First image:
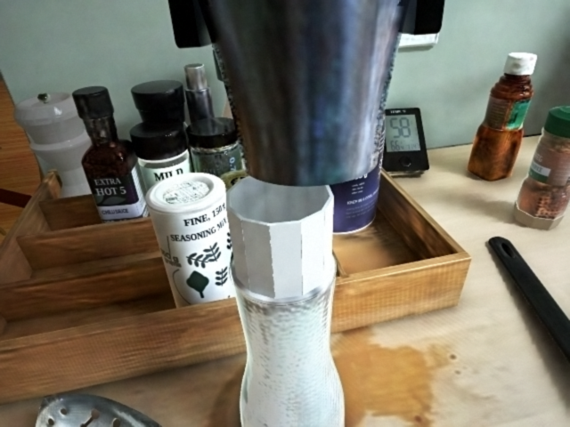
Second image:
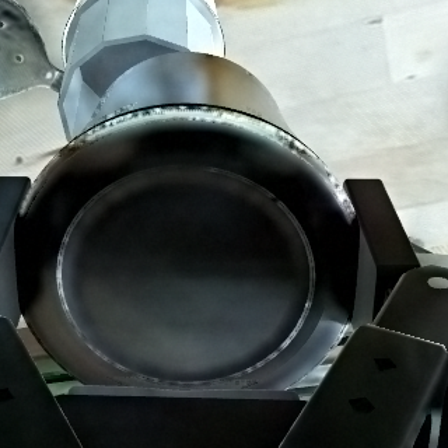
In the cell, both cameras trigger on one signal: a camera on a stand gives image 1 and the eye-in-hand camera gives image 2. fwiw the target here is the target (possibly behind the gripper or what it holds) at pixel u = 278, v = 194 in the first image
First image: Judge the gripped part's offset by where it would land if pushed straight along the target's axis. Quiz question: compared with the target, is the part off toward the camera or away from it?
Toward it

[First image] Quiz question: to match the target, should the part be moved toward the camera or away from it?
Away from it

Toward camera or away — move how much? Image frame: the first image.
2.3 mm away from the camera.

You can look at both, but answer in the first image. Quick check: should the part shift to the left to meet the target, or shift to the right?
It should shift to the left.

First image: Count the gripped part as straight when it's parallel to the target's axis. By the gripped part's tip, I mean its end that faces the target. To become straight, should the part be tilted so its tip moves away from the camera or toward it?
It should be tilted so its tip moves away from the camera.

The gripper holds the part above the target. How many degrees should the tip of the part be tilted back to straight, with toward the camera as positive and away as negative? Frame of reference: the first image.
-6.4°

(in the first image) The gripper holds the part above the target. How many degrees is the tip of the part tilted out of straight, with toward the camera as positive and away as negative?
+6.4°
